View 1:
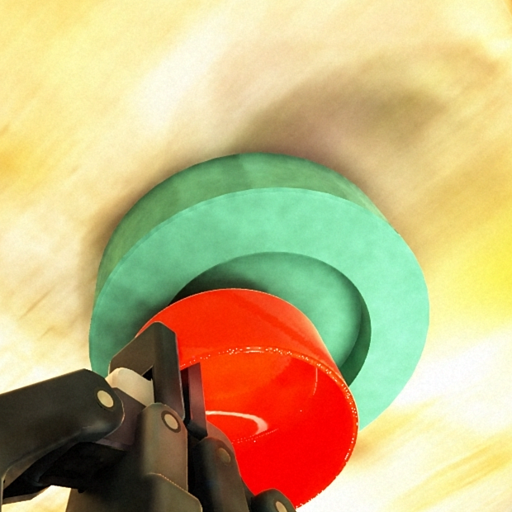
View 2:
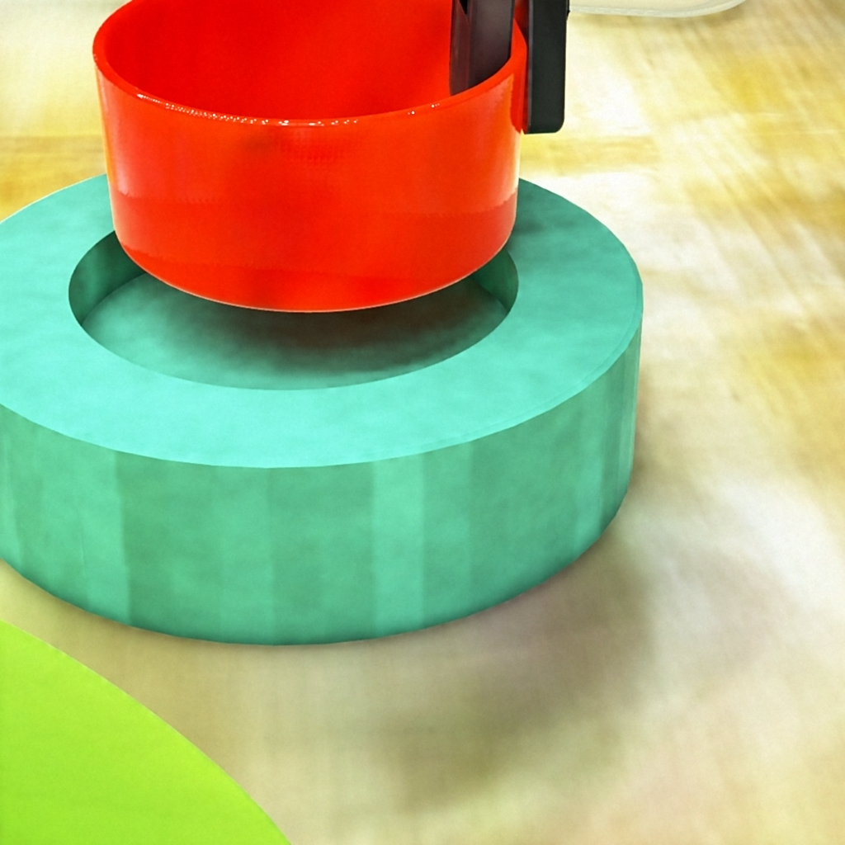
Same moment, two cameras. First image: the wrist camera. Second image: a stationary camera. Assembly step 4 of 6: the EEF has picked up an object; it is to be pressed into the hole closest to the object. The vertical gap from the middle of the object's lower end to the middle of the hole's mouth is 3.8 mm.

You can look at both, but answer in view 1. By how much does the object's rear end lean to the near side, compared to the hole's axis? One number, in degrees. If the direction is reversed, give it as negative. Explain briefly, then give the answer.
If it were straight, the object would be seen about 40° from end-on
It's seen about 39° from end-on
Its rear end leans 40 - 39 = 1° to the near side, so its leading end points to the far side
So: 1

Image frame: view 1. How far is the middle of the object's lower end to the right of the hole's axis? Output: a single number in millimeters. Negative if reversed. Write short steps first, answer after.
Leading end at (224, 374), hole at (264, 349)
Gap along the axis ≈ 3.8 mm
Pushed straight in, it lands at (223, 367)
Its miss has a component of 43.7 px left
Scale that way ≈ 2.84 px/mm
Offset = 43.7 / 2.84 = 15.4 mm
So: -15.4

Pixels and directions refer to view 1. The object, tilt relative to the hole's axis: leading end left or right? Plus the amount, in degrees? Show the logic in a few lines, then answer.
Leading end at (224, 374)
30 mm back along its center line: (237, 436)
If it were straight, that would be at (235, 437)
The difference has a component of 2.3 px right
At about 3.28 px/mm, that's 2.3 / 3.28 = 0.7 mm
Its rear end leans asin(0.7 / 30) = 1° that way, so its leading end points left
So: left, 1°

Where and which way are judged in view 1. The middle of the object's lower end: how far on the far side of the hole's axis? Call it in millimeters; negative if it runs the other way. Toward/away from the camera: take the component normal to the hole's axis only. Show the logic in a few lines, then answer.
View 1: leading end at (224, 374), hole at (264, 349)
View 2: leading end at (315, 219), hole at (294, 278)
Let g be the gap along the axis, d the offset away from view 1's camera, and s the offset to the right in view 1
s ≈ -15.4 mm
In view 1 it looks 4.7 mm out along the axis: 0.62 g + 0.78 d + 0.05 s = 4.7
In view 2 it looks 10.3 mm out along the axis: 0.89 g + 0.22 d - 0.39 s = 10.3
Solving: g = 3.8 mm, d = 4.0 mm
So: 4.0
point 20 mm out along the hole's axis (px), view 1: (274, 387)
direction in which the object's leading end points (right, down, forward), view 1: [-0.15, -0.49, 0.86]
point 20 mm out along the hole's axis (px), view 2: (290, 171)
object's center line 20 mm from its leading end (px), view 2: (312, 115)
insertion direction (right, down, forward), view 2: [0.00, 0.86, 0.52]
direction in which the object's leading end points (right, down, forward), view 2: [0.00, 0.84, 0.54]
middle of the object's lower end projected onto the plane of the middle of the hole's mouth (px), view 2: (316, 238)

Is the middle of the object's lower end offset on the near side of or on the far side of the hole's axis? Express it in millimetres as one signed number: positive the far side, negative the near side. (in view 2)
15.3
